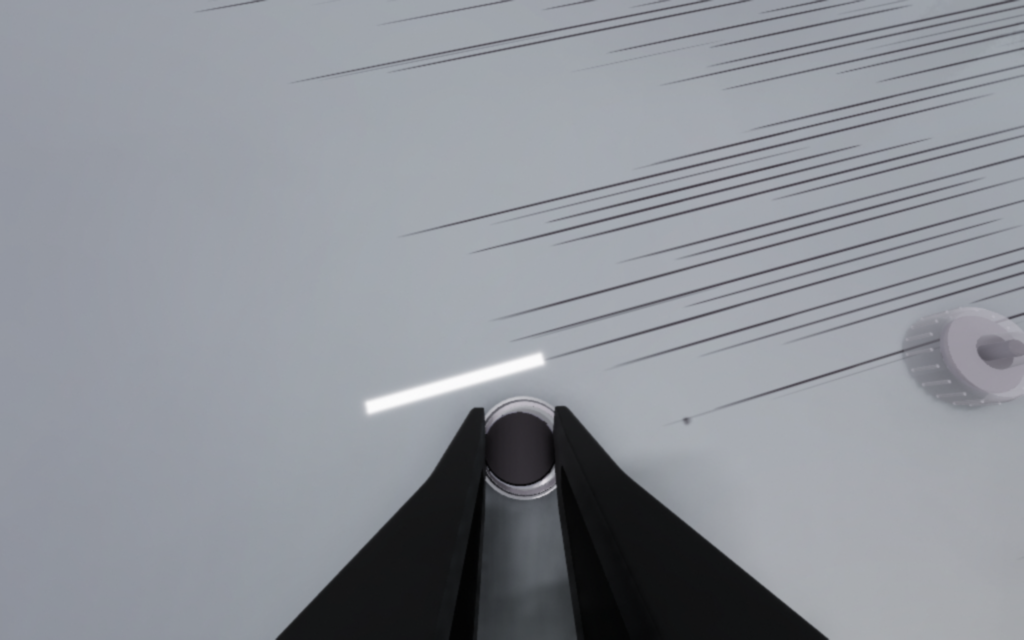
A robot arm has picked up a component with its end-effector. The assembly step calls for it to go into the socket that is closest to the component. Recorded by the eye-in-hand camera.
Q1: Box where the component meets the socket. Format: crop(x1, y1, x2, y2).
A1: crop(440, 390, 590, 540)
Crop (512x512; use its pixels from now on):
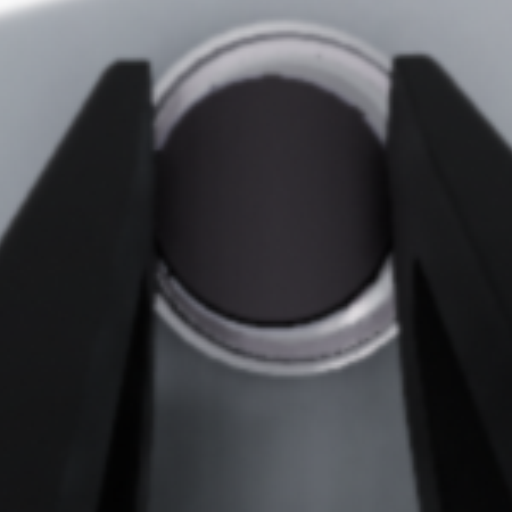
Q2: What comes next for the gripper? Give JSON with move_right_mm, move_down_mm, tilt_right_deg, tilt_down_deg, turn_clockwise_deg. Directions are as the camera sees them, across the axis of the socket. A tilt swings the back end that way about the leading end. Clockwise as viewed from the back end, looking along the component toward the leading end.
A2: {"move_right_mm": 1.7, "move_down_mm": -0.7, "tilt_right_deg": 1, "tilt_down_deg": 18, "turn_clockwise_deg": 0}
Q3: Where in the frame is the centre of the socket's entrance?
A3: [290, 193]
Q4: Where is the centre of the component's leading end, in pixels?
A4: [272, 205]
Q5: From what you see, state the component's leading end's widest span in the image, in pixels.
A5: 252 px
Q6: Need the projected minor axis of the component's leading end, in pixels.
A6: 247 px
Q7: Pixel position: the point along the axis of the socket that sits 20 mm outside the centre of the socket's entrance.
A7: [306, 202]
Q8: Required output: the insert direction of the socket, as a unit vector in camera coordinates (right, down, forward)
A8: [-0.03, 0.27, 0.96]
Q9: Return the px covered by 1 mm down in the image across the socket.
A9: 12.5
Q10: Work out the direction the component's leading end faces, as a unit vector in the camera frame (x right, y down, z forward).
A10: [-0.01, 0.56, 0.83]
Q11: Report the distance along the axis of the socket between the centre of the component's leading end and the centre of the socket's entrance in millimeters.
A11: Can't tell exactly when looking along the axis: roughly 0 to 9 mm. A side view would help.
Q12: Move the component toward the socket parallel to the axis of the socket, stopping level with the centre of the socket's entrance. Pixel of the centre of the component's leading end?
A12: [269, 203]
